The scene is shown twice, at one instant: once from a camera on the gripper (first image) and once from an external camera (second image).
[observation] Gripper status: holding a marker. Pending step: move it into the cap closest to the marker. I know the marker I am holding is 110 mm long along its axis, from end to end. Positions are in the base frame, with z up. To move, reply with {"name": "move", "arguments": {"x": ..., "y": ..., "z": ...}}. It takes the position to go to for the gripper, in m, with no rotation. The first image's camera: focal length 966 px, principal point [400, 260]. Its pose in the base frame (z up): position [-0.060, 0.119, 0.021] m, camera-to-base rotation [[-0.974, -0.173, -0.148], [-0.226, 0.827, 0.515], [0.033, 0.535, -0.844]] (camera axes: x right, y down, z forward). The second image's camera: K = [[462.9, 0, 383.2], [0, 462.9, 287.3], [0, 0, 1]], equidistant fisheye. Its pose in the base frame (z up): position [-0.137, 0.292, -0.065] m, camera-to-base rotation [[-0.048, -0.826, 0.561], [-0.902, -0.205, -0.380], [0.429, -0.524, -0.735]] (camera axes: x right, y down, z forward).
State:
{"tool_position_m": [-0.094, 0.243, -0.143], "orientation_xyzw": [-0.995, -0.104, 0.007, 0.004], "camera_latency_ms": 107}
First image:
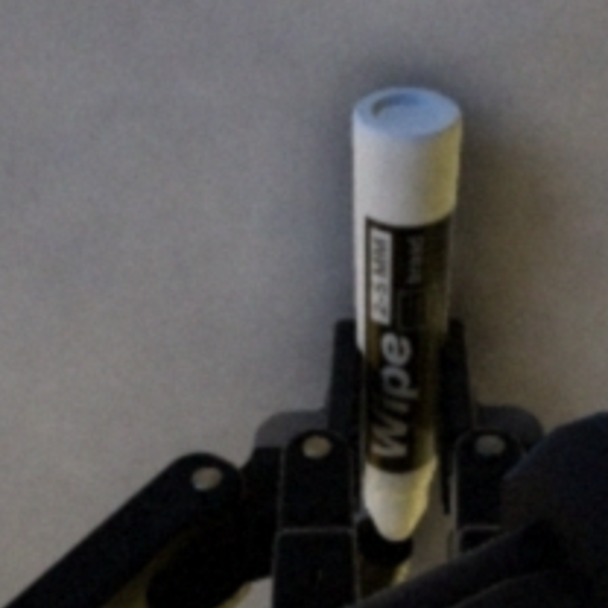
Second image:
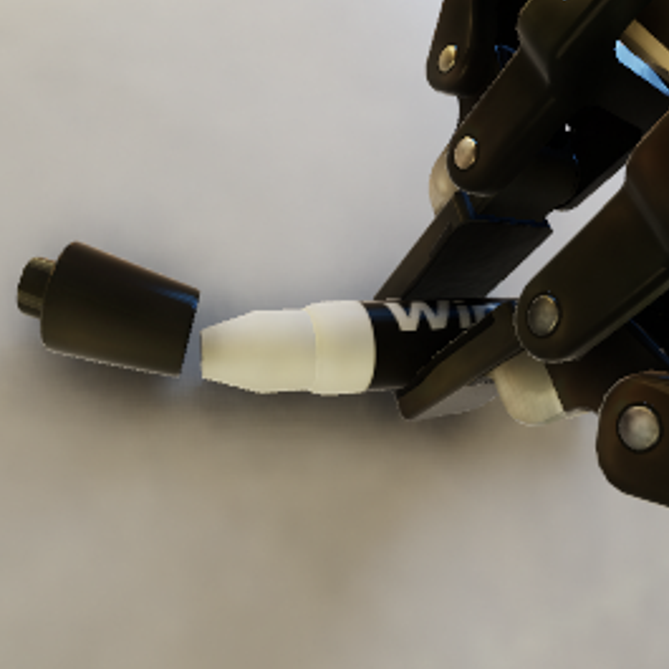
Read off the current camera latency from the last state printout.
107 ms
